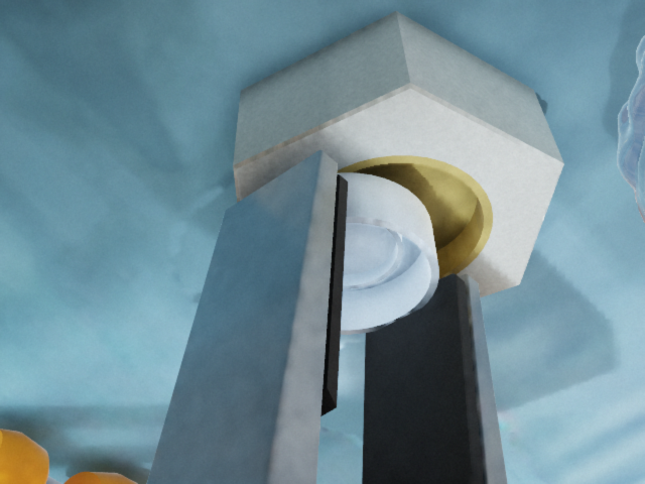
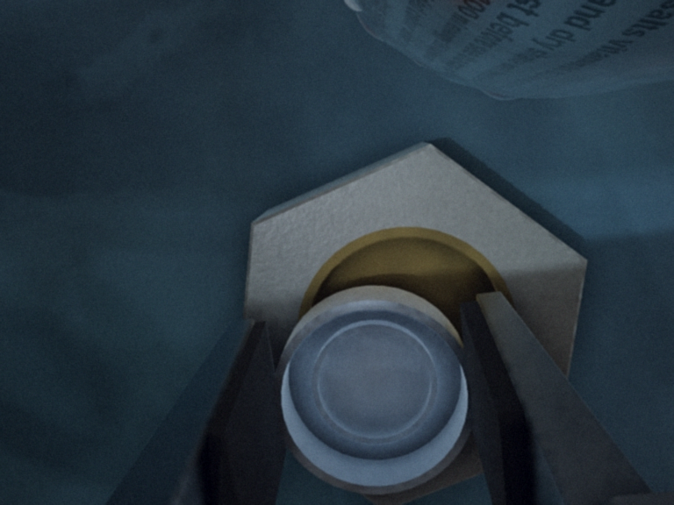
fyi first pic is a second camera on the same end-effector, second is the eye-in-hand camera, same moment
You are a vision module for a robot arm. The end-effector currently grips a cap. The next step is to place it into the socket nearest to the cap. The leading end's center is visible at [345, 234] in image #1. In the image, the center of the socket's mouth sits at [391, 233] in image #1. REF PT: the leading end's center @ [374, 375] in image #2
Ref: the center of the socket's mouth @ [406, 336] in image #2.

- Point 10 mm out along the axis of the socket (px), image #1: [396, 271]
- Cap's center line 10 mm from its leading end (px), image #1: [346, 272]
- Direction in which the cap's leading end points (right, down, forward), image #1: [-0.01, -0.73, 0.68]
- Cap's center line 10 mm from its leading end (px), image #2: [373, 395]
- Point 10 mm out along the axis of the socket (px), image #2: [409, 352]
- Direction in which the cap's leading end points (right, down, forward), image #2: [0.06, -0.17, 0.98]
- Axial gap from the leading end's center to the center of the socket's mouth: 0.7 mm
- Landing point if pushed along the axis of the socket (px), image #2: [374, 374]
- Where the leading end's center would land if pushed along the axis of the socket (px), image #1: [344, 231]

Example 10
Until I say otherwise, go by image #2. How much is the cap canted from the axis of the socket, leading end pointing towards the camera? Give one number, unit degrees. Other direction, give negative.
0.7

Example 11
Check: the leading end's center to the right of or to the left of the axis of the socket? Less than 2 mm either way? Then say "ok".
Left

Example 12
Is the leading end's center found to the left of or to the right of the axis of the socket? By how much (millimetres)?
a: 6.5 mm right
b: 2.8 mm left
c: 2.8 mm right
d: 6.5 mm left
d

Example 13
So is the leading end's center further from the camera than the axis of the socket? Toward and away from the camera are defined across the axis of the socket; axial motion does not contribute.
Yes

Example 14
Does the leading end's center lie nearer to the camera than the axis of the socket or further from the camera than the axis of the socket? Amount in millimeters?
6.7 mm further

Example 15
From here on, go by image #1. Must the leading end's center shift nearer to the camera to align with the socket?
No
